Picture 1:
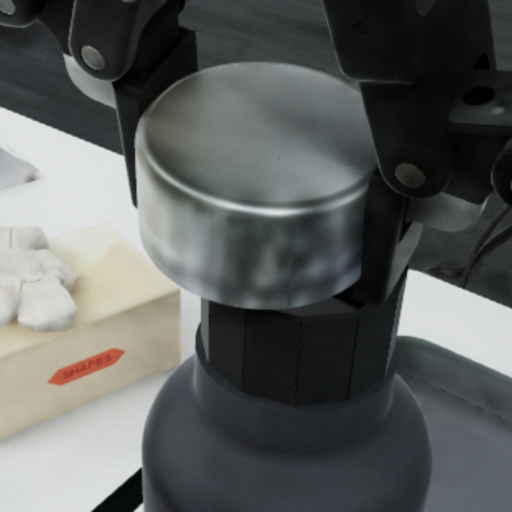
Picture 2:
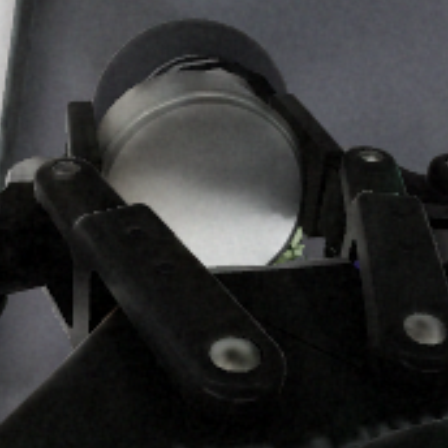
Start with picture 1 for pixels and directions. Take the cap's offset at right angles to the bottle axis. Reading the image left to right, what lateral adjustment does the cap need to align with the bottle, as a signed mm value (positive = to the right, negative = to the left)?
+10.0 mm
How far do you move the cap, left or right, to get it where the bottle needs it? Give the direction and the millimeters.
10.0 mm right
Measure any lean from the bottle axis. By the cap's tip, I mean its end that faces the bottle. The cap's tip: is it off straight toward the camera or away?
Away, by 9°.
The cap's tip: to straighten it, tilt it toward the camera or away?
Toward, by 9°.
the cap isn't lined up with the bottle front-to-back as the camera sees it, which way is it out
forward, toward the camera
